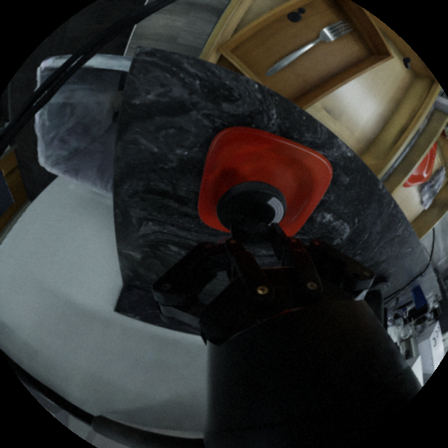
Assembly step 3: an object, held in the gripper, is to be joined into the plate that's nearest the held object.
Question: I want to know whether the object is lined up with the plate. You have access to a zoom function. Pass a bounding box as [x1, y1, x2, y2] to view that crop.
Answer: [100, 10, 360, 270]
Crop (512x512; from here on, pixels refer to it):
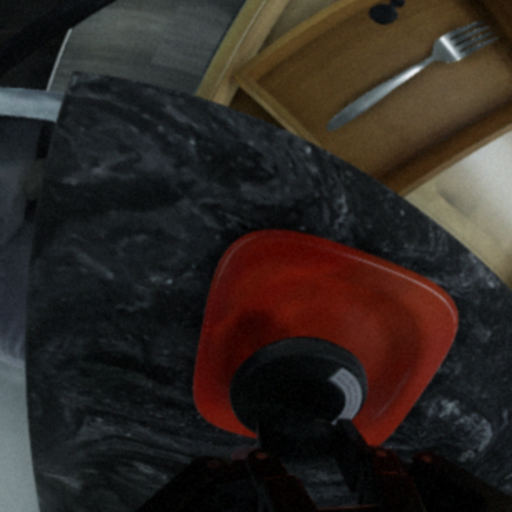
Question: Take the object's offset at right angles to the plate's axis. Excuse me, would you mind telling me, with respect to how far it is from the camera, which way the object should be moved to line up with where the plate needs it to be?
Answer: Farther from the camera
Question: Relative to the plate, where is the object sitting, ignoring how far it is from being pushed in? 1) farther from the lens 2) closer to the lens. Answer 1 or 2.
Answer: 2
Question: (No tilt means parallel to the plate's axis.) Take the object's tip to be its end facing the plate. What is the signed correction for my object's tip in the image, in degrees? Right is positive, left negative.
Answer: 2.9°
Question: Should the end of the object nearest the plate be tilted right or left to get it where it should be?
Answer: right
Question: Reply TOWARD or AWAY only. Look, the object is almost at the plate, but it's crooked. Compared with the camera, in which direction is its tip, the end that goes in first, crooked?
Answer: TOWARD
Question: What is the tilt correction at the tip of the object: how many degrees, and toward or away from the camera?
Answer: 8.4° away from the camera
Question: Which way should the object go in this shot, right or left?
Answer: It should go right.
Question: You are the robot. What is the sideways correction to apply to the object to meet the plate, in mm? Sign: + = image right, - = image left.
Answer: +15.1 mm
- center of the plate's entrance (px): (321, 369)
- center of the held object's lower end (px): (297, 383)
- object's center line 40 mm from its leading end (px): (305, 443)
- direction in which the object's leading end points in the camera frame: [-0.01, -0.79, 0.61]
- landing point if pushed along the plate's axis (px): (295, 362)
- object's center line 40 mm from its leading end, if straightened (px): (300, 436)
